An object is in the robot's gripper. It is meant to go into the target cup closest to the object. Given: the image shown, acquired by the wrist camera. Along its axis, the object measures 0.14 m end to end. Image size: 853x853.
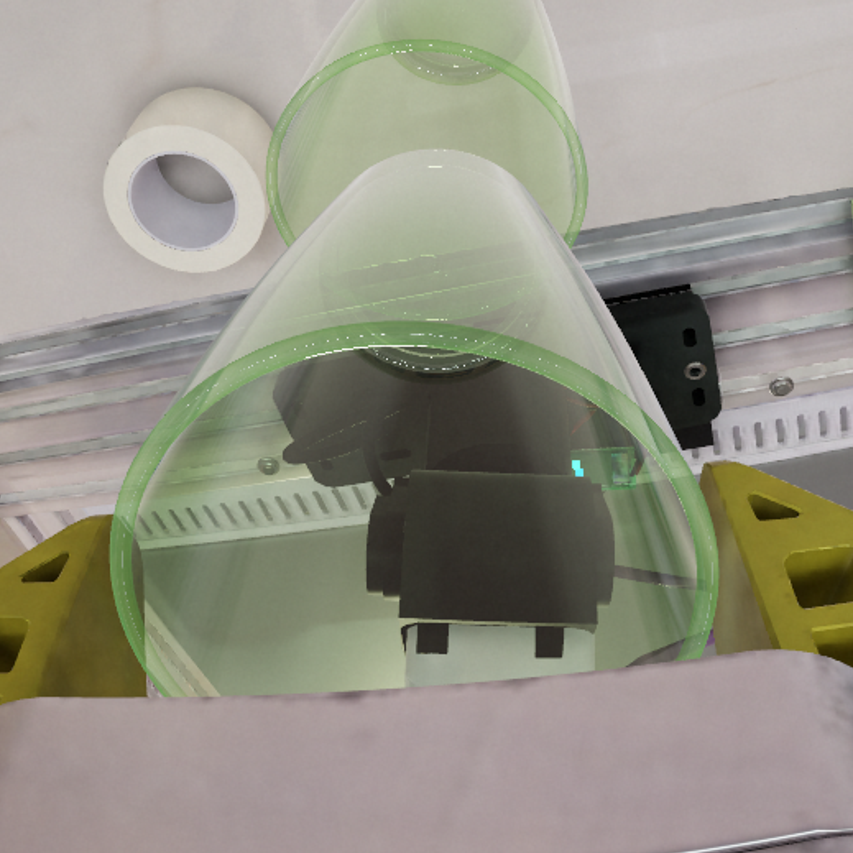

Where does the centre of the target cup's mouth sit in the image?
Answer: [424, 193]
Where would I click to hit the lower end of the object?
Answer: [436, 262]
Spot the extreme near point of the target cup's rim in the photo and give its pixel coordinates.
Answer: [444, 53]
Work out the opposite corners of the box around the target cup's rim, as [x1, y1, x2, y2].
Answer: [276, 52, 578, 314]
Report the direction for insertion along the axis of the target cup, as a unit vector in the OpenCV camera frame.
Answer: [-0.01, -0.61, 0.80]
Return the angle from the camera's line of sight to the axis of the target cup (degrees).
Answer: 31 deg
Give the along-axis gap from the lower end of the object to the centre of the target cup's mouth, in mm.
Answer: 9.3 mm
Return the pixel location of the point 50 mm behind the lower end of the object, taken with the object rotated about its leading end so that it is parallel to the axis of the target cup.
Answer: [420, 393]
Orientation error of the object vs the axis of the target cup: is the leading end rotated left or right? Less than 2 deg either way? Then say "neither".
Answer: neither
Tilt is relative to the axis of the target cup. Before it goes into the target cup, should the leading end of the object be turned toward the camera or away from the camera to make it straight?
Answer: toward
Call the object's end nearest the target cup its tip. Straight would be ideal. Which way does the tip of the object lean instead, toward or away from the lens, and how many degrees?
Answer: Away from the lens, 15°
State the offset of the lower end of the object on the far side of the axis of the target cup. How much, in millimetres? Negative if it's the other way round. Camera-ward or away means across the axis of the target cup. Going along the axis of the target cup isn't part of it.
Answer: 14.3
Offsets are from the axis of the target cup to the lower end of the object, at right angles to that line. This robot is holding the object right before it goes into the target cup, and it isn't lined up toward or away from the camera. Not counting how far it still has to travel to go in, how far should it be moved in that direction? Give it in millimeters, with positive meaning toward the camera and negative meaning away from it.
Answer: +14.3 mm
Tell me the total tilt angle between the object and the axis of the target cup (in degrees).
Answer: 15 deg
